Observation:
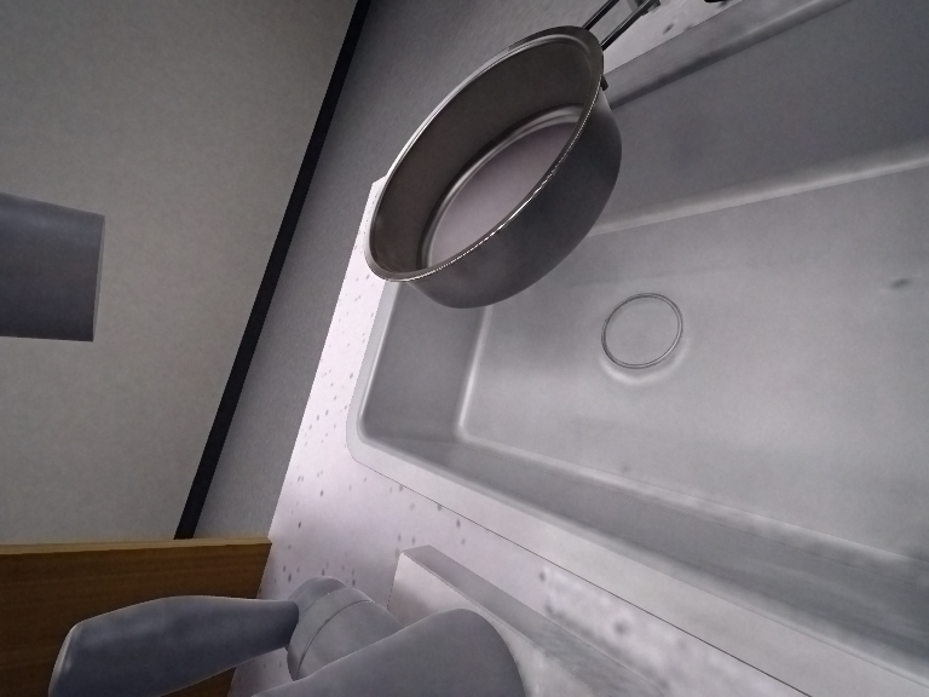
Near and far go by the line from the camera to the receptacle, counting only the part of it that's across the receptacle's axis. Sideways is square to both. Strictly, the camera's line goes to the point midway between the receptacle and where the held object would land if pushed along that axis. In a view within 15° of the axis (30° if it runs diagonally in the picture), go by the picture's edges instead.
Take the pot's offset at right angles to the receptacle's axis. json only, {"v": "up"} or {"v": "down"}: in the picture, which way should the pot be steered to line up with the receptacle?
{"v": "down"}

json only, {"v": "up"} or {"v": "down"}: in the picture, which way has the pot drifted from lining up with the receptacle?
{"v": "up"}

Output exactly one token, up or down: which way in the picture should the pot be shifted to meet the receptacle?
down

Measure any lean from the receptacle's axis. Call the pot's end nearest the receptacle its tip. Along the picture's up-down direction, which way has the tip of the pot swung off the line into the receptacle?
Downward

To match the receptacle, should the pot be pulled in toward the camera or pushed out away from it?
Pulled in

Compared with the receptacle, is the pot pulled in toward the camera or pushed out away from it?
Pushed out
